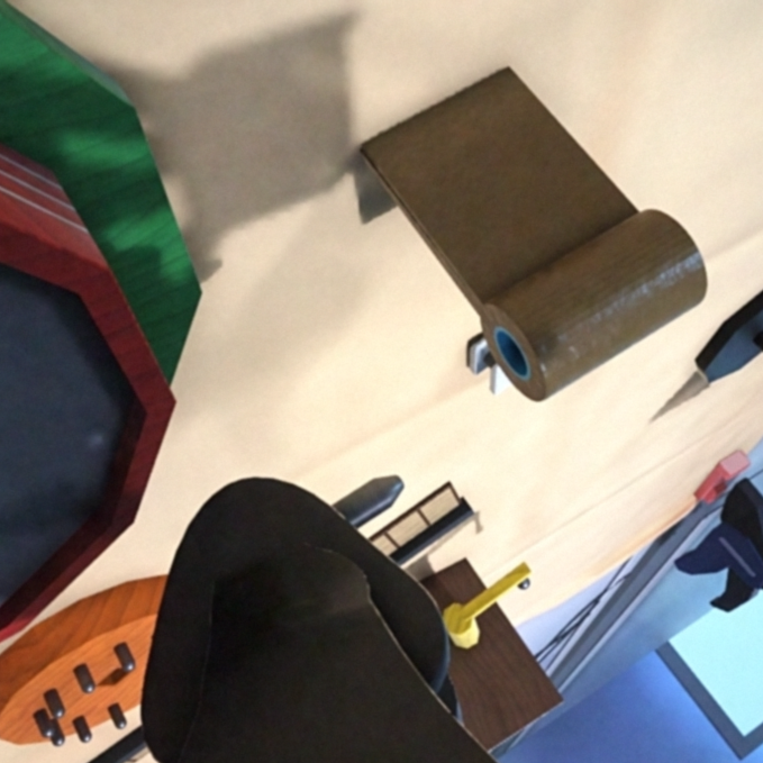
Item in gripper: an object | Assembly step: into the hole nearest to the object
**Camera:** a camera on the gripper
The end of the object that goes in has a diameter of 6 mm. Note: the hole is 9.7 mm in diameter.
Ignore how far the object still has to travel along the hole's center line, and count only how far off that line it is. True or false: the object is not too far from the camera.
True
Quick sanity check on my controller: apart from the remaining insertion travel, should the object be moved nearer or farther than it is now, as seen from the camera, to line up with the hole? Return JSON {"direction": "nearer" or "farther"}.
{"direction": "farther"}
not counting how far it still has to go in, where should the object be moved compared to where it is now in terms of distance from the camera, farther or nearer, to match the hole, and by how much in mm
farther, 5.8 mm
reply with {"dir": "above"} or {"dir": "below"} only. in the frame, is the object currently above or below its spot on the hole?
{"dir": "below"}
